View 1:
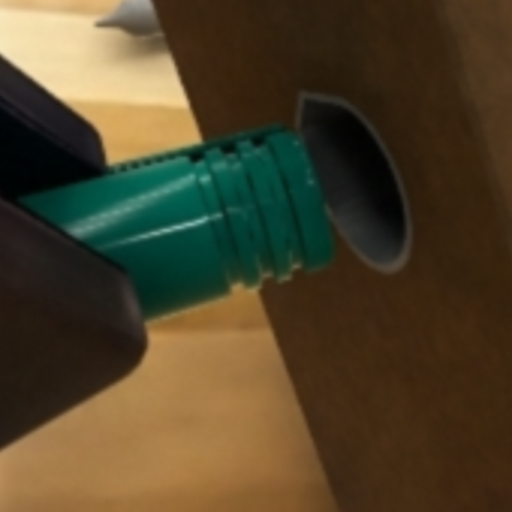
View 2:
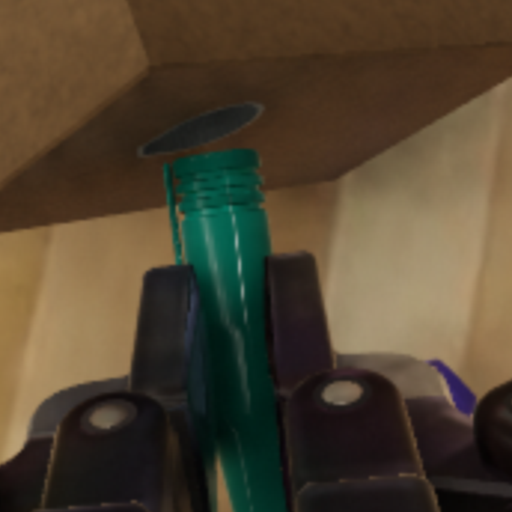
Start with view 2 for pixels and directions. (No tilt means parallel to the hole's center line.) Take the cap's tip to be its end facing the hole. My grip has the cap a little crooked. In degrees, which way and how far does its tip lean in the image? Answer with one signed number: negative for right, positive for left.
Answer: -12°
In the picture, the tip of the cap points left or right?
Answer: right
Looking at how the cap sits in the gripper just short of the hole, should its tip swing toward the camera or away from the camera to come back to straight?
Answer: Its tip should swing 9° away from the camera.
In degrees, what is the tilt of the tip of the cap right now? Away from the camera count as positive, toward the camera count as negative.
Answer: -9°
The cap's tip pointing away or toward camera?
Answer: toward
